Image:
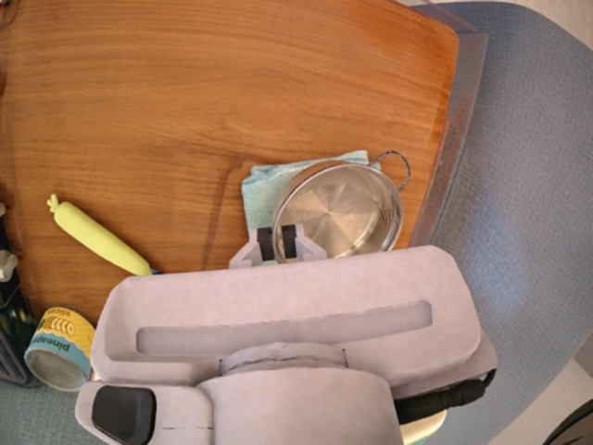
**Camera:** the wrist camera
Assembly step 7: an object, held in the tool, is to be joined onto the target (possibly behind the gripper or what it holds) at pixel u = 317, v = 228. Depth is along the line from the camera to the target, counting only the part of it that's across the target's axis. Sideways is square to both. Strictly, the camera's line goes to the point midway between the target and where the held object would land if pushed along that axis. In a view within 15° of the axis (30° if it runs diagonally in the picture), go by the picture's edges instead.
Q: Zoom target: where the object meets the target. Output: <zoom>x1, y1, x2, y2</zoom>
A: <zoom>140, 20, 460, 340</zoom>
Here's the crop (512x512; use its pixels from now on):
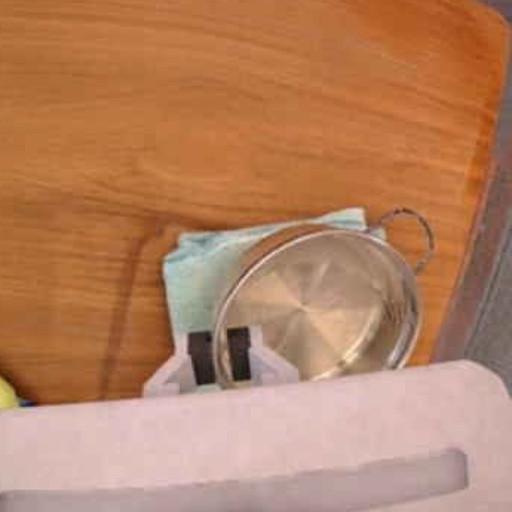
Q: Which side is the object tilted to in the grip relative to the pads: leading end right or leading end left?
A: left
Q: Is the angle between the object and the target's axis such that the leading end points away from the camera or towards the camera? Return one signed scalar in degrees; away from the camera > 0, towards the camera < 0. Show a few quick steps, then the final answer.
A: If it were straight, the object would be seen about 33° from end-on
It's seen about 33° from end-on
Its rear end leans 33 - 33 = 0°
So: 0
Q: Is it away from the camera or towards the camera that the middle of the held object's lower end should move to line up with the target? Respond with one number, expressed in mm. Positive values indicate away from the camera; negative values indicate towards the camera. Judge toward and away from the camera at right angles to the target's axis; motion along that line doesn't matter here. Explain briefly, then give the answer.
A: Leading end at (301, 309), target at (285, 333)
Gap along the axis ≈ 5.4 mm
Pushed straight on, it lands at (297, 305)
Its miss has a component of 15.1 px towards the camera
Scale that way ≈ 1.68 px/mm
Offset = 15.1 / 1.68 = 9.0 mm
So: +9.0
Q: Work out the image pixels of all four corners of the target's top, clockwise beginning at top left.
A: (164, 245), (387, 221), (371, 397), (189, 435)
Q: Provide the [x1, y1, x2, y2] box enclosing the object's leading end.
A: [214, 225, 377, 382]
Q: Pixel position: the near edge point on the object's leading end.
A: (252, 245)
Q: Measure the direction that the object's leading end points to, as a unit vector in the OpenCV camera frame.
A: [-0.25, -0.46, 0.85]
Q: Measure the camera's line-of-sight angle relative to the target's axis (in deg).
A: 34°
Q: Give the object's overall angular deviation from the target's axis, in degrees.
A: 1°
